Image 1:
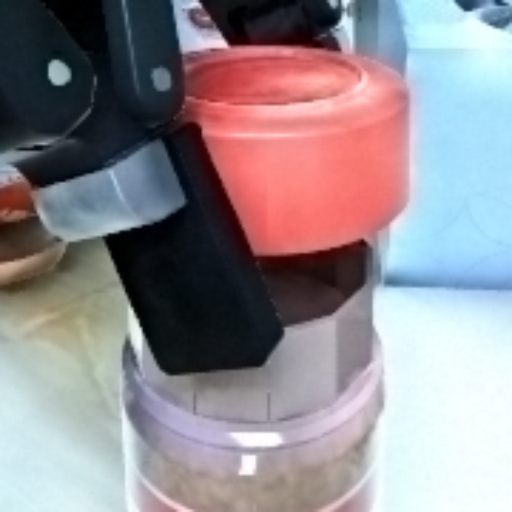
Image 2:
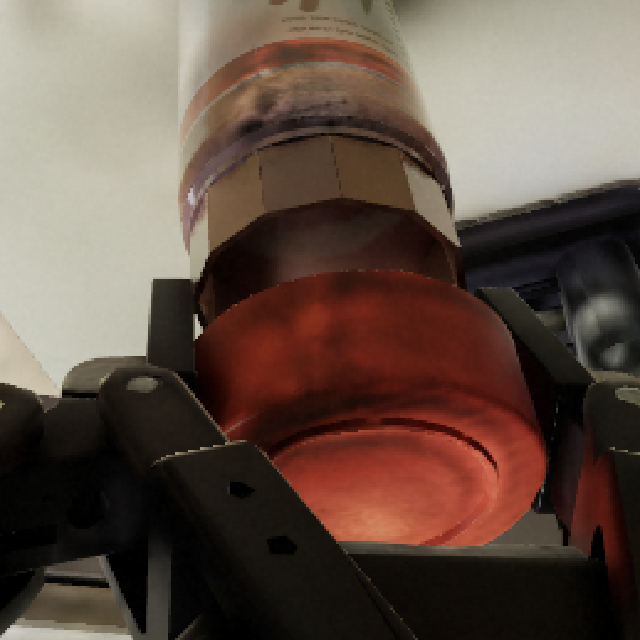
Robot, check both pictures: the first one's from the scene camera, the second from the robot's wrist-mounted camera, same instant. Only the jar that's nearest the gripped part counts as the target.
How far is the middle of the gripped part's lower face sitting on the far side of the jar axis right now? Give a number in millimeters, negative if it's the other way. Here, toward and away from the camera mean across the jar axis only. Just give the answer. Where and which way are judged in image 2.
+2.4
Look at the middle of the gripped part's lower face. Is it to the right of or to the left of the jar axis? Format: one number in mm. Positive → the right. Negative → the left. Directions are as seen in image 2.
+0.3
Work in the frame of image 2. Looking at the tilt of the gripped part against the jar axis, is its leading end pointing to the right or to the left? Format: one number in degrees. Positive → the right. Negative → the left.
-1
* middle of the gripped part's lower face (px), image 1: (262, 178)
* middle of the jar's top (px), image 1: (251, 256)
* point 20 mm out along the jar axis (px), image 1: (249, 161)
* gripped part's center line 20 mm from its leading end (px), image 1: (262, 78)
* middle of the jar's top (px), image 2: (328, 300)
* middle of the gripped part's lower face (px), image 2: (344, 385)
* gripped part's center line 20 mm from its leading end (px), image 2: (364, 496)
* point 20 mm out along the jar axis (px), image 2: (343, 394)
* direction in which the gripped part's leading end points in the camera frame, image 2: [-0.01, -0.64, 0.77]
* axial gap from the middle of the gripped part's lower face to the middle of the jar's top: 16.6 mm
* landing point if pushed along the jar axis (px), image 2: (332, 309)
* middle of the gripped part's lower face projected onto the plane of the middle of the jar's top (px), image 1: (263, 256)
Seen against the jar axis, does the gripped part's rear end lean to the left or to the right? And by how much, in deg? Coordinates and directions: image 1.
0°
